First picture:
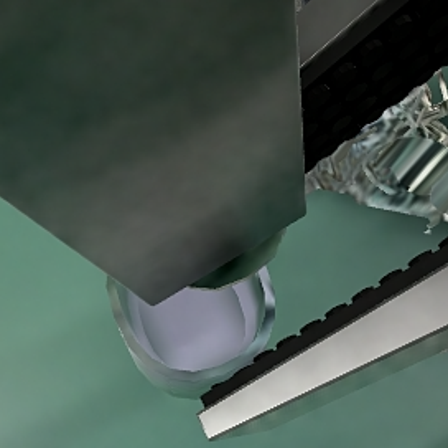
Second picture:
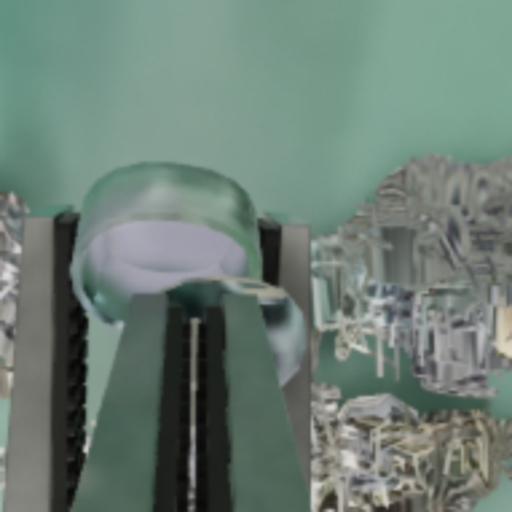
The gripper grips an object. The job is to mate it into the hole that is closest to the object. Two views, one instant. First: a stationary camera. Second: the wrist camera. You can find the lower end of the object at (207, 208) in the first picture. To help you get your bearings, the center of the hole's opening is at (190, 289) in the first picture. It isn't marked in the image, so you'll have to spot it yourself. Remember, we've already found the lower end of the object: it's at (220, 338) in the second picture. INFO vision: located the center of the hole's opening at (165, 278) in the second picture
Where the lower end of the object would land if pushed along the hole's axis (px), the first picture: (207, 225)
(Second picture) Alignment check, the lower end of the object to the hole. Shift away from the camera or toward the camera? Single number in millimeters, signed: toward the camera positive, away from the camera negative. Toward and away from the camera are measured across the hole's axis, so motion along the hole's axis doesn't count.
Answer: +7
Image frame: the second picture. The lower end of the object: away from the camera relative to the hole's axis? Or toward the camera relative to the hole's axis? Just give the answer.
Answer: Away
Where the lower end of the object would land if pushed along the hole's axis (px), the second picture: (219, 313)
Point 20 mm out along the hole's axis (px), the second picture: (162, 388)
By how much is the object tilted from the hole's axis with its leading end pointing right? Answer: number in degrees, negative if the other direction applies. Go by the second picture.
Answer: +1
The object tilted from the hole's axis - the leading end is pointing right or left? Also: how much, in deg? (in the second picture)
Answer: Right, 1 degree
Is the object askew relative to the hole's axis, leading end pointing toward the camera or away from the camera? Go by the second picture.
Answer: Away
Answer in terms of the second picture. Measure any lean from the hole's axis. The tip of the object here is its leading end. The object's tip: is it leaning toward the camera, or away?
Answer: away
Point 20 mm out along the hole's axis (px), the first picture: (185, 219)
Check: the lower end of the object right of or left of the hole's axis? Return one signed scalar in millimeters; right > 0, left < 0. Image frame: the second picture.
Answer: +8
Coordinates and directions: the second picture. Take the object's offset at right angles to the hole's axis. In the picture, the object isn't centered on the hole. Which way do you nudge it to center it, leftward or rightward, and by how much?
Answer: Leftward, 8 mm
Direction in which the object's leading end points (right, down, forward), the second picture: [0.02, -0.45, 0.89]
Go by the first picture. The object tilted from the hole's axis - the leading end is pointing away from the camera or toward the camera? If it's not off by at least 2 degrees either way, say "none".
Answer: Away
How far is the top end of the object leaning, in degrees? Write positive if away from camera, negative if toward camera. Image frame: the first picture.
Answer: -7°
